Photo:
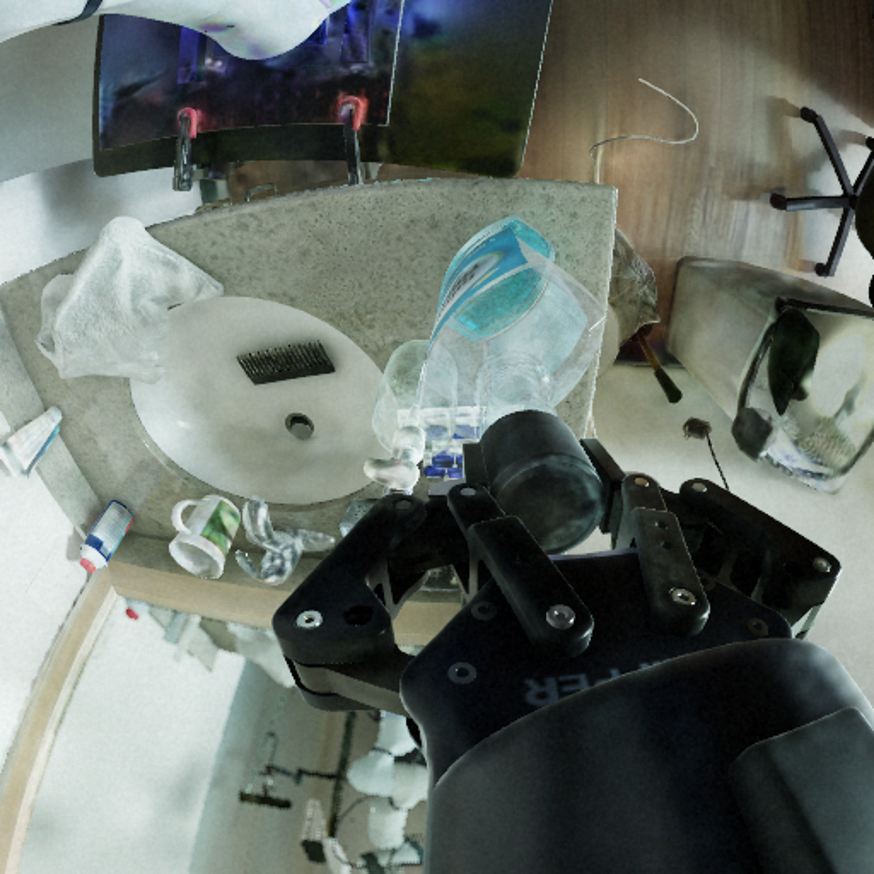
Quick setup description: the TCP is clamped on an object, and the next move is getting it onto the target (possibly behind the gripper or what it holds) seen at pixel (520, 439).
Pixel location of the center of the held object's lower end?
(527, 457)
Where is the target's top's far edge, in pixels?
(525, 468)
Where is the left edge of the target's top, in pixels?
(482, 445)
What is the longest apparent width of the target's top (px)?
78 px
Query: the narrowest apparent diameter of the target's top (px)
61 px
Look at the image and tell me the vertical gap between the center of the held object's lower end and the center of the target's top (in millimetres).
15 mm
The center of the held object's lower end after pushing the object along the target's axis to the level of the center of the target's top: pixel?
(523, 434)
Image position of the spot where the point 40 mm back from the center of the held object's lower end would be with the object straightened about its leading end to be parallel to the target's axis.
(537, 532)
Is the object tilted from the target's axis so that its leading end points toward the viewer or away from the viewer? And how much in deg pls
away, 15°
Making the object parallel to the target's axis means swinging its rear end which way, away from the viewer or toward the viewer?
away
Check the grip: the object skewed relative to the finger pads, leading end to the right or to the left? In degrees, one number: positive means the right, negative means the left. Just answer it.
1
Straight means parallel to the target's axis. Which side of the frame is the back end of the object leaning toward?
Right
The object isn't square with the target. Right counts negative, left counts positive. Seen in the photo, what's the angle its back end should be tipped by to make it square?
6°
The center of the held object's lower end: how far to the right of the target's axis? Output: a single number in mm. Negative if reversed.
2
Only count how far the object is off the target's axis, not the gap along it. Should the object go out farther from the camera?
Yes
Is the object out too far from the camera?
No
